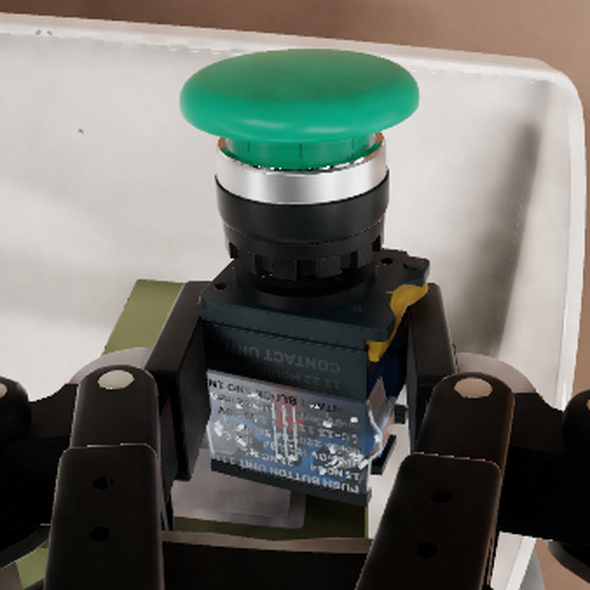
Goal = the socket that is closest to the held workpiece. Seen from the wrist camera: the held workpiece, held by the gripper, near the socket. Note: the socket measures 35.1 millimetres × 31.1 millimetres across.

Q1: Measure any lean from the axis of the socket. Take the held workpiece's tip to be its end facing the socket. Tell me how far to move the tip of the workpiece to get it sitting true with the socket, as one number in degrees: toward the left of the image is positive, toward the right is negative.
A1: 5.0°

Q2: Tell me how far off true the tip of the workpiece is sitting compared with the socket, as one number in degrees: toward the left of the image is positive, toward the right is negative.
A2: -5.0°

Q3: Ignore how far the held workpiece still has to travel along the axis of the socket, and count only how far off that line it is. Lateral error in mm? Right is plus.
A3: 21.4 mm

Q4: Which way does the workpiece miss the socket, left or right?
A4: right

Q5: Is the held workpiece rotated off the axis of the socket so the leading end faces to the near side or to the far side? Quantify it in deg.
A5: near side, 1.5°

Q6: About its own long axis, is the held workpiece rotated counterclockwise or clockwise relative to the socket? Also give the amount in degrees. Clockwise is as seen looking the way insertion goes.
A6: clockwise, 17.3°

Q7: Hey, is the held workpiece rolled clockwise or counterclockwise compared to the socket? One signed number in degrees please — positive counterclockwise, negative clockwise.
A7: -17.3

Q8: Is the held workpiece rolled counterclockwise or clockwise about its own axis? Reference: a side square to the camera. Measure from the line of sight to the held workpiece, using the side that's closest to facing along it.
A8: clockwise

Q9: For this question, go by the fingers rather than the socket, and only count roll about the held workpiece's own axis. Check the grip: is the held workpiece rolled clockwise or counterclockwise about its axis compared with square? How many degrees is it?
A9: clockwise, 17.3°

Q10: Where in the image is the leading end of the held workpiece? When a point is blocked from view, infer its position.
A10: (313, 445)

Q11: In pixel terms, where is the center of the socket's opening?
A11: (209, 456)

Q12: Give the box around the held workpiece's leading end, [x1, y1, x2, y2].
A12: [211, 391, 408, 508]

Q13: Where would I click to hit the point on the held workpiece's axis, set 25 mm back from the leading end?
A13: (309, 344)

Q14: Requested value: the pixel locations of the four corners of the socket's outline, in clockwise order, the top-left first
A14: (143, 402), (299, 418), (287, 517), (109, 496)

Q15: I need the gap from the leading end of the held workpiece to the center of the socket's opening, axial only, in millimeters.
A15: 5.4 mm

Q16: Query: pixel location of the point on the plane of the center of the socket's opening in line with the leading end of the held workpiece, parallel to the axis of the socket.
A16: (312, 464)

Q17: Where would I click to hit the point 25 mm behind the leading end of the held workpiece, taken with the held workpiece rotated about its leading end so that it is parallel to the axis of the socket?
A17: (320, 346)
